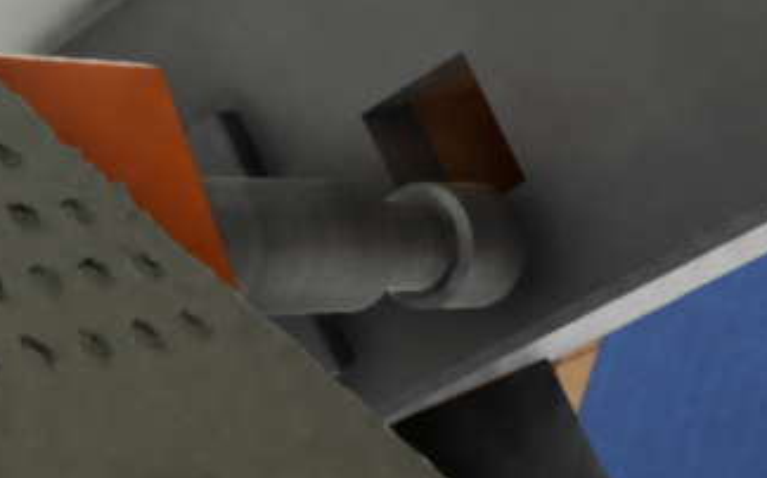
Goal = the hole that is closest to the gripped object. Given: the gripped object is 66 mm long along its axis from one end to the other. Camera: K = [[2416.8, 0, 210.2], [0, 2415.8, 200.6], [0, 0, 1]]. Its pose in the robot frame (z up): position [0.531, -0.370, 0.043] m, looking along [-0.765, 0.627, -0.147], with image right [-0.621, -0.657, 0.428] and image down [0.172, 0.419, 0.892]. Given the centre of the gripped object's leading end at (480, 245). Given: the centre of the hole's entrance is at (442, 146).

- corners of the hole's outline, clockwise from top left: (361, 114), (462, 50), (527, 180), (422, 240)
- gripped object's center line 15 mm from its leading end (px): (331, 246)
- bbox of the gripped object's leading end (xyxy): [431, 183, 531, 306]
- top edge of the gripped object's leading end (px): (469, 185)
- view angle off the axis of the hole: 35 deg
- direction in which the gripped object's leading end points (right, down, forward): [0.68, 0.01, 0.73]
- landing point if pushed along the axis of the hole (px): (488, 242)
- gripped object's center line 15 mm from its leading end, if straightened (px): (345, 288)
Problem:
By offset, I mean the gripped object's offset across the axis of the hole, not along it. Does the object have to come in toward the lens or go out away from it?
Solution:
out
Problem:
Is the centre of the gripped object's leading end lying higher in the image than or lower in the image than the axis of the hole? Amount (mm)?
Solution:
lower, 6.9 mm
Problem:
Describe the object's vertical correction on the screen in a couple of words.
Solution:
Move it up
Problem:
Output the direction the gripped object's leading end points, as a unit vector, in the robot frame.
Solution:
[-0.98, 0.02, 0.19]
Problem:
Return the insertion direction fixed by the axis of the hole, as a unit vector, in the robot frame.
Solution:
[-1.00, 0.00, 0.01]
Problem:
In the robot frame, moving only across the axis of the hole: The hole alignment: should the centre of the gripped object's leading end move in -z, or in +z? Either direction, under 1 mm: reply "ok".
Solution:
-z
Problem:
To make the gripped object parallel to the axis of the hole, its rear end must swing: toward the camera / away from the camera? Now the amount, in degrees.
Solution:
toward, 1 deg
